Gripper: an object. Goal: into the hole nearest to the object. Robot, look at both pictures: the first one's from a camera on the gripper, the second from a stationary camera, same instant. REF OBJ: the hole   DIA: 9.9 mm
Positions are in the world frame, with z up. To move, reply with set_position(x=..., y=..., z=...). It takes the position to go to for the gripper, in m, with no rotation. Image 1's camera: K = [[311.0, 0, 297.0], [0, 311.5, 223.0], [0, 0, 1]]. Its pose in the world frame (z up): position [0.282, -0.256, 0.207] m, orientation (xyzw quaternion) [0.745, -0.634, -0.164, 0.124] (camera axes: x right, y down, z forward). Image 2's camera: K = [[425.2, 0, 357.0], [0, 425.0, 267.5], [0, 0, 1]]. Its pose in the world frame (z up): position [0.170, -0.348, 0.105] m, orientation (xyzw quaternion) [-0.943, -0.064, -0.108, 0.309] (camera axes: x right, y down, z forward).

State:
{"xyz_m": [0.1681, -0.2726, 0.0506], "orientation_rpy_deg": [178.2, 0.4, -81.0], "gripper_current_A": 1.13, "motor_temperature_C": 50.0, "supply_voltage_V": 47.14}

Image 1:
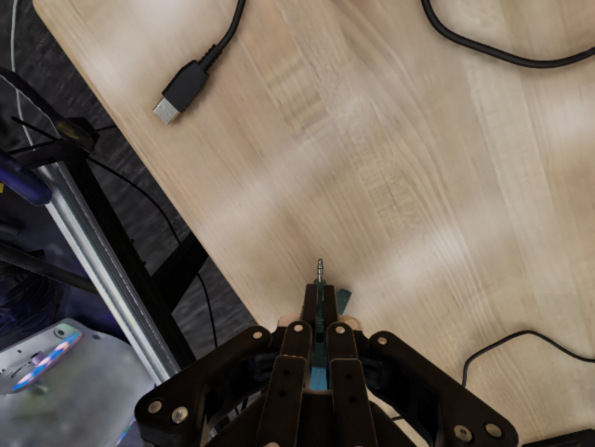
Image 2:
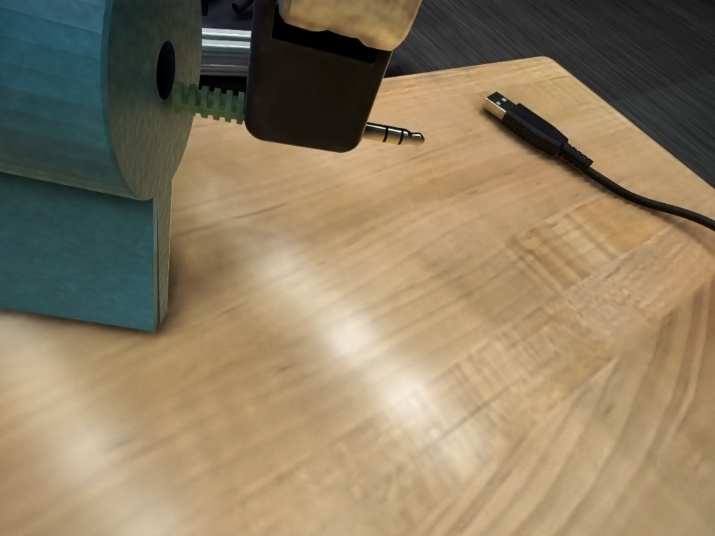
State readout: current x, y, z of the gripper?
[0.1681, -0.2726, 0.0506]
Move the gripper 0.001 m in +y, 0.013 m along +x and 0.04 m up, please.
set_position(x=0.1811, y=-0.2716, z=0.0906)
